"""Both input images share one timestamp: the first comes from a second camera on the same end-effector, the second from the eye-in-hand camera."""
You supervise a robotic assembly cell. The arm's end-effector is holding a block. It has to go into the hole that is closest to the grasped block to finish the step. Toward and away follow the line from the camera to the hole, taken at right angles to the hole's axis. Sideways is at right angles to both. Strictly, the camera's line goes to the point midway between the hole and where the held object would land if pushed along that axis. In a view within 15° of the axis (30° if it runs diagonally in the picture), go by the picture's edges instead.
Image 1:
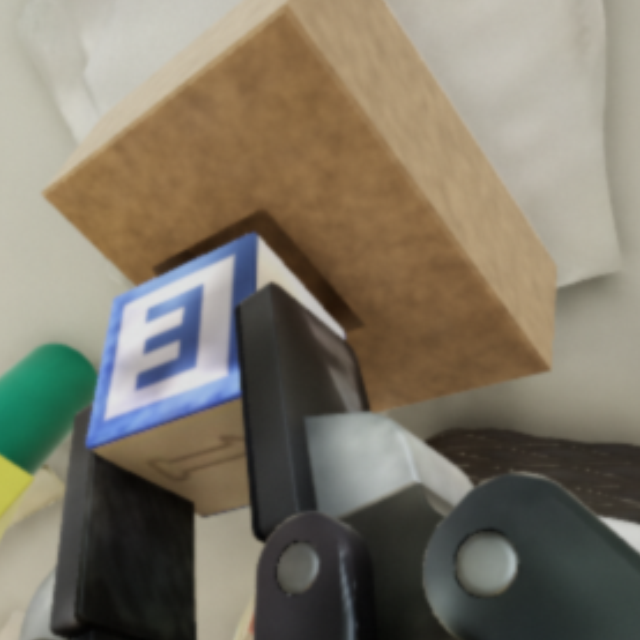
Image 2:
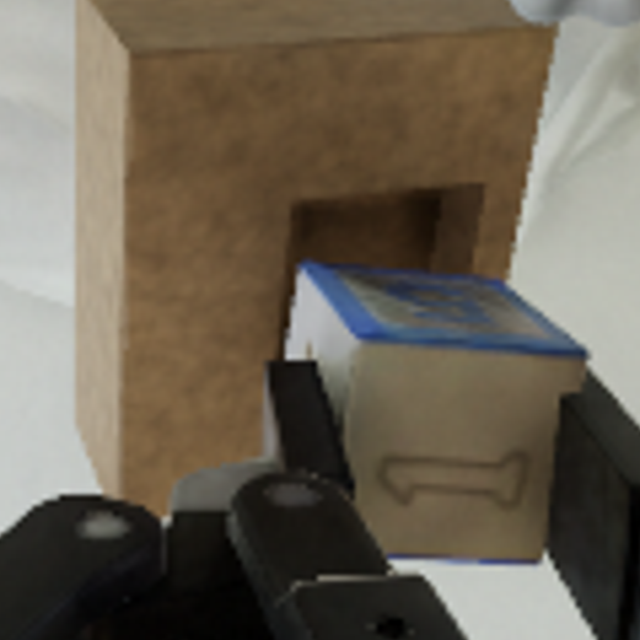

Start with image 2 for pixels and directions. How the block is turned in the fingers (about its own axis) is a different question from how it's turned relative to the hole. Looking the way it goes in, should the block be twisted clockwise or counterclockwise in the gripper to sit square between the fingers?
It should be twisted counterclockwise in the gripper.
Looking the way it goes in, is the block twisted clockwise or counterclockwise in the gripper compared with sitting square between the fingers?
It's twisted clockwise in the gripper.
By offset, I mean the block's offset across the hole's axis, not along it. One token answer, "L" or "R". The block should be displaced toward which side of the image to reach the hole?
R
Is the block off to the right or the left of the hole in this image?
The left
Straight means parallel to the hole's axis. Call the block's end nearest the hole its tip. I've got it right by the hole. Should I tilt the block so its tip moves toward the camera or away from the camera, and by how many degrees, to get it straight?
Tip toward the camera, 15.9°
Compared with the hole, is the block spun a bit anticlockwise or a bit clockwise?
clockwise
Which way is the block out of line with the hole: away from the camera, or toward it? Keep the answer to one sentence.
It is out of line away from the camera.
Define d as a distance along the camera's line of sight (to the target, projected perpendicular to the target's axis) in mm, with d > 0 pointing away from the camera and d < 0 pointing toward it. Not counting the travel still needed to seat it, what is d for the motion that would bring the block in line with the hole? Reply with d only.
-2.0
